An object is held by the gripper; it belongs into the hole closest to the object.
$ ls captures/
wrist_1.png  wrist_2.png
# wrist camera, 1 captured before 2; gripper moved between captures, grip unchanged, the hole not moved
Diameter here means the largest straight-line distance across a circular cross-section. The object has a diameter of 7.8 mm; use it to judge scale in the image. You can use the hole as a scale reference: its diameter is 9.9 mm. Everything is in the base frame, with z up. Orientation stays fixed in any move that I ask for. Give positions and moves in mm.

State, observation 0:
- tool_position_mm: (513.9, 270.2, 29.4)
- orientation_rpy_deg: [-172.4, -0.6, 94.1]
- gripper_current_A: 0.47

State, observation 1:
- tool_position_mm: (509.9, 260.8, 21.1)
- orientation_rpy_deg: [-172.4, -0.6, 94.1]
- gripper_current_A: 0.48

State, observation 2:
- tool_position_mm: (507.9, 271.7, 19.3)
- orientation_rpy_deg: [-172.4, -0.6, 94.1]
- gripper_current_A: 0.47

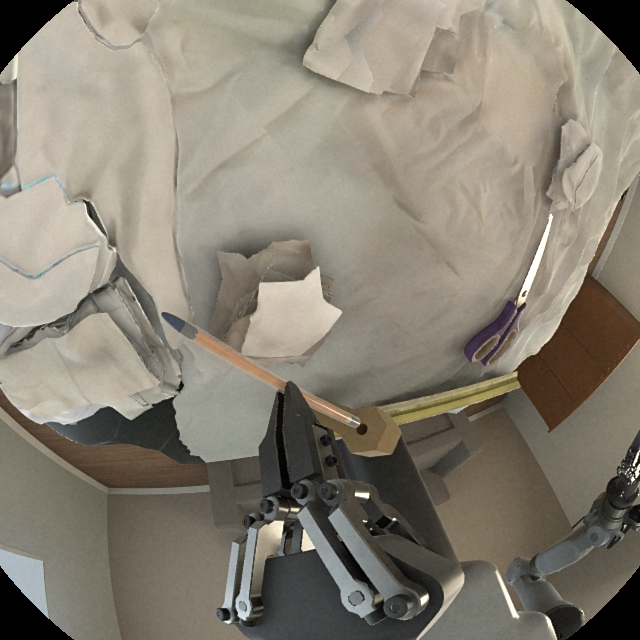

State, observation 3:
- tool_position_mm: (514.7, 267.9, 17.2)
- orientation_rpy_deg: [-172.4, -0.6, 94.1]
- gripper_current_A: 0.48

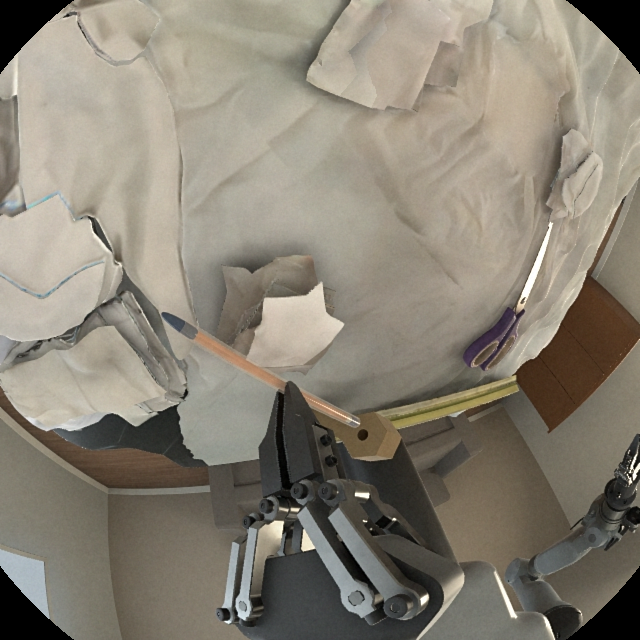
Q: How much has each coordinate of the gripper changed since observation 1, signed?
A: (4.8, 7.1, -3.9)
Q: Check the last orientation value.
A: [-172.4, -0.6, 94.1]
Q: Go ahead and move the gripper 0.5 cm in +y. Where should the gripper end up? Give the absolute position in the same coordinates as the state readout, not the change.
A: (514.7, 272.9, 17.2)
